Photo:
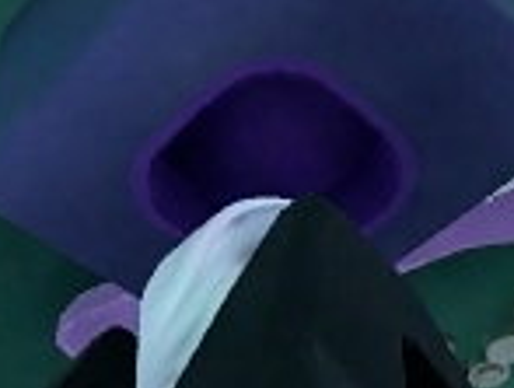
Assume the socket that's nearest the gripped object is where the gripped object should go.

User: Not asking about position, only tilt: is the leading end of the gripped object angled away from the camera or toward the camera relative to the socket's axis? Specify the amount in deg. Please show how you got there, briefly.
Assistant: If it were straight, the gripped object would be seen about 44° from end-on
It's seen about 44° from end-on
Its back end leans 44 - 44 = 0°
So: 0°
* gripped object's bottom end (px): (261, 272)
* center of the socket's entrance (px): (275, 180)

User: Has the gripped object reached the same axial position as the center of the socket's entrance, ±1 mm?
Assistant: no
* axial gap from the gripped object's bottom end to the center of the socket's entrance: 13.1 mm
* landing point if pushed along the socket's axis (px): (253, 183)
